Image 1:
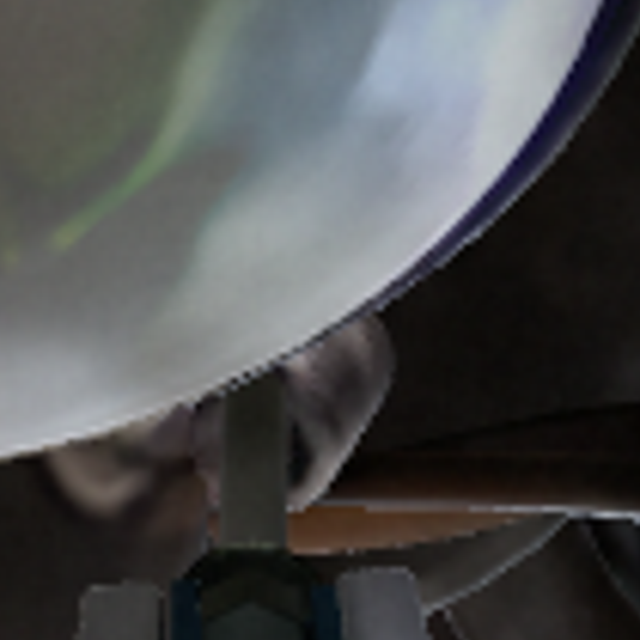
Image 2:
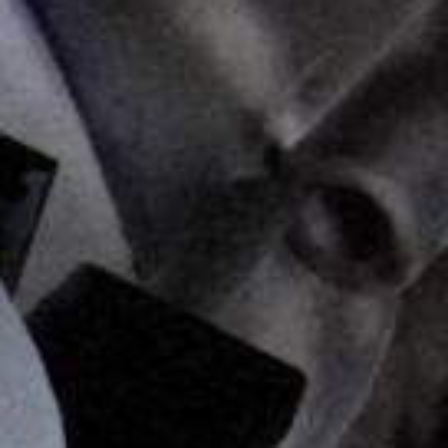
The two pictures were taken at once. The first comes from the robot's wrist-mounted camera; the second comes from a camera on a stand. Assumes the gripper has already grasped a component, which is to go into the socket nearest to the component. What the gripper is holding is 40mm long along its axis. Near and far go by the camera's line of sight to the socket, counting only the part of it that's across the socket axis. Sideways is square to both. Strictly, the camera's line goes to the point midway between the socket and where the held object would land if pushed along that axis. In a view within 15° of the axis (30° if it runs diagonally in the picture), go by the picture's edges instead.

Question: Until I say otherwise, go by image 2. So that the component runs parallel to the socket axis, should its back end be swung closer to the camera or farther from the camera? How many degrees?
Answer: Farther, 16°

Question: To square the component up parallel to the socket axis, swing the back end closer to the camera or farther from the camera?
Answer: Farther

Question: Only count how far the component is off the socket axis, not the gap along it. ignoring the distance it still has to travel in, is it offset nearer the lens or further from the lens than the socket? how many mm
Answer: further from the lens, 1.8 mm

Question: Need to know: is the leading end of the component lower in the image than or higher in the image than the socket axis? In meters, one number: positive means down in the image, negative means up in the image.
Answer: -0.0059
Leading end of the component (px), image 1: [254, 393]
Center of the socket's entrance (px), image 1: [261, 443]
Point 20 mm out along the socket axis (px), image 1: [204, 525]
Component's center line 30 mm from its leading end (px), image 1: [252, 576]
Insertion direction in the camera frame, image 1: [0.28, -0.26, 0.92]
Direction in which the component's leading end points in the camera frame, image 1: [0.04, -0.41, 0.91]
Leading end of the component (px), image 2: [259, 205]
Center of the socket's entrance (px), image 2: [340, 225]
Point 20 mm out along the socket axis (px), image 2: [205, 362]
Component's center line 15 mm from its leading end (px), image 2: [193, 288]
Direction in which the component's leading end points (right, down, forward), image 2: [0.34, -0.50, 0.80]
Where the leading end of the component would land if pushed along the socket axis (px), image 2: [280, 184]
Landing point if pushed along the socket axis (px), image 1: [263, 382]
